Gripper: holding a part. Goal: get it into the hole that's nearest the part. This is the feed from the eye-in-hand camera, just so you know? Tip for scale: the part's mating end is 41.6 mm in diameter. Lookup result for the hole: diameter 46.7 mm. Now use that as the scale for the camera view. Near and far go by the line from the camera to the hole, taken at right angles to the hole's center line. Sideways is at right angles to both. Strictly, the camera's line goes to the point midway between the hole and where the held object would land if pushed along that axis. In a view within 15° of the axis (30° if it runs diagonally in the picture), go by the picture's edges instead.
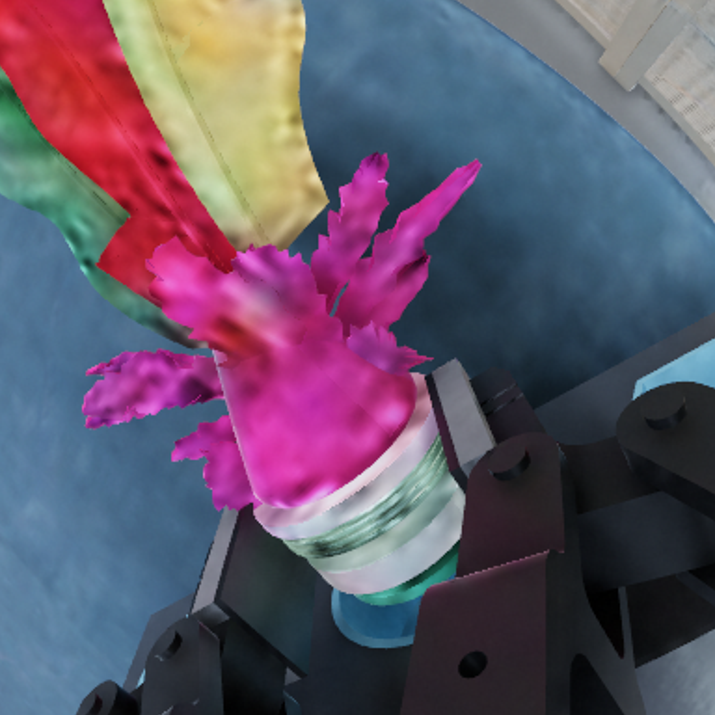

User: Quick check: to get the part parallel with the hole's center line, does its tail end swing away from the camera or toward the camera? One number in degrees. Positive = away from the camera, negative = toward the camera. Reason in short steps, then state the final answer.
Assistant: If it were straight, the part would be seen about 57° from end-on
It's seen about 56° from end-on
Its tail end leans 57 - 56 = 1° toward the camera, so its leading end points away from the camera
Answer: 1
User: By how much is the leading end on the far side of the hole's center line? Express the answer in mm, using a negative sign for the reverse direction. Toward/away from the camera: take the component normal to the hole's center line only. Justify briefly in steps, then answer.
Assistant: Leading end at (415, 539), hole at (424, 551)
Gap along the axis ≈ 7.6 mm
Pushed straight in, it lands at (434, 562)
Its miss has a component of 13.7 px toward the camera
Scale that way ≈ 2.61 px/mm
Offset = 13.7 / 2.61 = 5.2 mm
Answer: -5.2
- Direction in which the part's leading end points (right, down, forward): [0.51, 0.72, 0.47]
